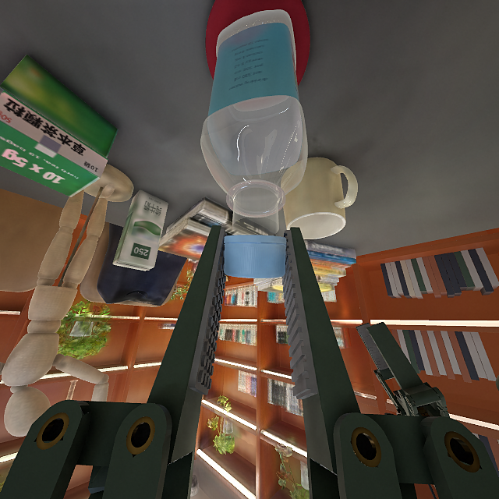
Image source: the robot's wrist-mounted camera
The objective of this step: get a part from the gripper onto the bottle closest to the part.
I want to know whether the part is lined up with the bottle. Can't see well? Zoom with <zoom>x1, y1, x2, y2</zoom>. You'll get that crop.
<zoom>150, 150, 320, 320</zoom>
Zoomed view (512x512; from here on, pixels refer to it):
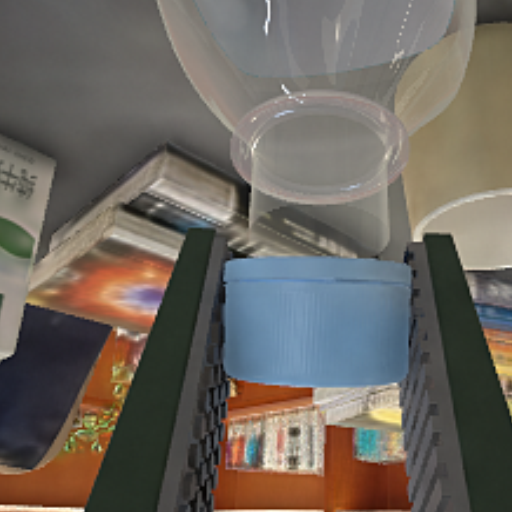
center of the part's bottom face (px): [317, 265]
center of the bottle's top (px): [319, 159]
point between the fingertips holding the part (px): [317, 289]
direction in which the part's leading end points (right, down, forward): [0.02, -1.00, 0.02]
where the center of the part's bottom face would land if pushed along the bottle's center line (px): [319, 152]
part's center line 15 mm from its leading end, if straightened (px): [316, 350]

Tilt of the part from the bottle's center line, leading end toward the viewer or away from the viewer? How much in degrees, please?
toward, 20.4°

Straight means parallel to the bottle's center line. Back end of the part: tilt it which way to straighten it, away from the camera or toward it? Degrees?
Toward the camera, 20.4°

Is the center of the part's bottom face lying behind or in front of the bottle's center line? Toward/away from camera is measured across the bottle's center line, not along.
in front

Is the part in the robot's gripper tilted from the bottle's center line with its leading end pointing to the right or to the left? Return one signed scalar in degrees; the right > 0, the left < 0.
+0.6
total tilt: 20.4°
